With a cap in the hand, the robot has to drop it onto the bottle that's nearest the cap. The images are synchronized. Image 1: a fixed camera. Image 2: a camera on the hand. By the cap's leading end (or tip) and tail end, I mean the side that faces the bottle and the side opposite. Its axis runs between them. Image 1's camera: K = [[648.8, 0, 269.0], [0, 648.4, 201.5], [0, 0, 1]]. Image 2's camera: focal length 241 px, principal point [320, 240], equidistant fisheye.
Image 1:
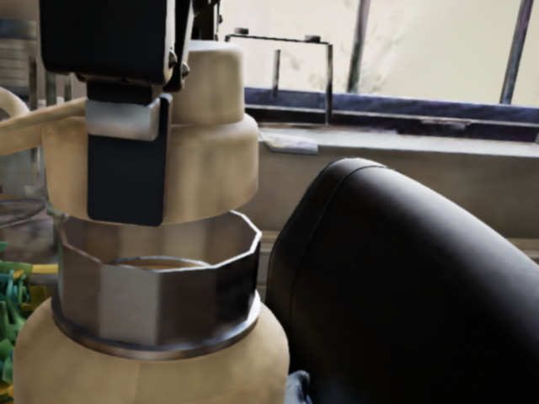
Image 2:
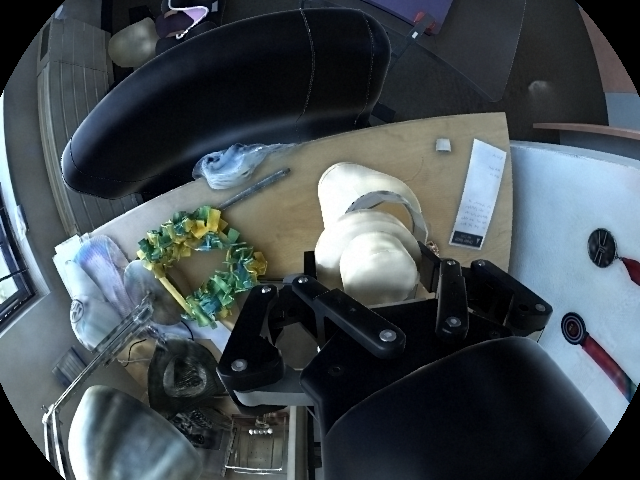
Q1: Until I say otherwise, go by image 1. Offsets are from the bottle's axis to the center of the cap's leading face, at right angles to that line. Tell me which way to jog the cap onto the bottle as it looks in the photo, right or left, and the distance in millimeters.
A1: Right, 2.5 millimeters

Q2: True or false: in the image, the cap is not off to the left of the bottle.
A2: False

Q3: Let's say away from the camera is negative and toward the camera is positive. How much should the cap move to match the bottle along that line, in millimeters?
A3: +21.5 mm

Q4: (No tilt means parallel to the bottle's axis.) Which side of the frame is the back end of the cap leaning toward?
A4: Left
